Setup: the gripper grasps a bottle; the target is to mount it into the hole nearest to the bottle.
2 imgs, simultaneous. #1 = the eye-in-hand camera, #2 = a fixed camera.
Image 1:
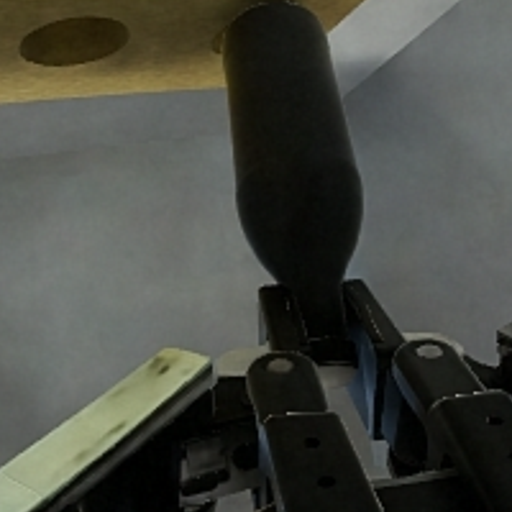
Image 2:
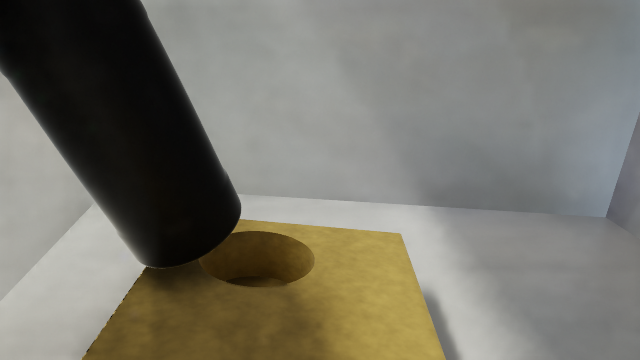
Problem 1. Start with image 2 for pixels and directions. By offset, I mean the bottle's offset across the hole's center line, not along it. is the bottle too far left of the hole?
yes

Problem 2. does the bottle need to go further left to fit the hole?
no

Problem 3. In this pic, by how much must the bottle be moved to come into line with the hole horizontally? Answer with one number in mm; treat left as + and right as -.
-19.7 mm

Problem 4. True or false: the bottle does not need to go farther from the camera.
False

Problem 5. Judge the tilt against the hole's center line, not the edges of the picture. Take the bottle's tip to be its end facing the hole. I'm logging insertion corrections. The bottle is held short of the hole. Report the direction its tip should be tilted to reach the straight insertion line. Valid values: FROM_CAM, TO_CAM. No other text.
TO_CAM

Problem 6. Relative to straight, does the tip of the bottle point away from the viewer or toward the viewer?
away

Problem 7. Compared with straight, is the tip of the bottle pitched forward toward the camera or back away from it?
The tip is pitched back away from the camera.

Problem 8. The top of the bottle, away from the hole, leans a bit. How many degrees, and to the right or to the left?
24° to the left

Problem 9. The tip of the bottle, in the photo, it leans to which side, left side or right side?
right
